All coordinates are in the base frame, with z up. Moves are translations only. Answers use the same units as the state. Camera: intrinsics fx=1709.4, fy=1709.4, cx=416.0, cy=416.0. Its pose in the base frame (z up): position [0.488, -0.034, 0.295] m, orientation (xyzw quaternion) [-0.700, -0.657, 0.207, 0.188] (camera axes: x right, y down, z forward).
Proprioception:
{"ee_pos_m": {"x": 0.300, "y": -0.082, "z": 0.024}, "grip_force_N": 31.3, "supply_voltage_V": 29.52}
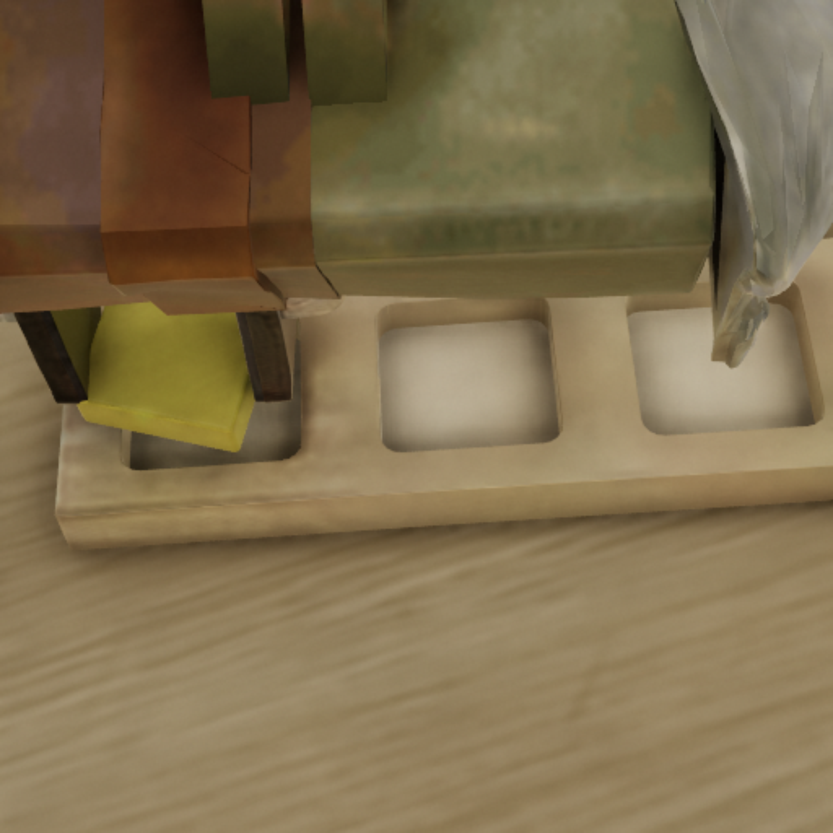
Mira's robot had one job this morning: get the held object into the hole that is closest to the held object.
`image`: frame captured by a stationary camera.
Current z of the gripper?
0.024
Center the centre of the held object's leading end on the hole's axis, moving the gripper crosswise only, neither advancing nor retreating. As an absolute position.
{"x": 0.301, "y": -0.077, "z": 0.024}
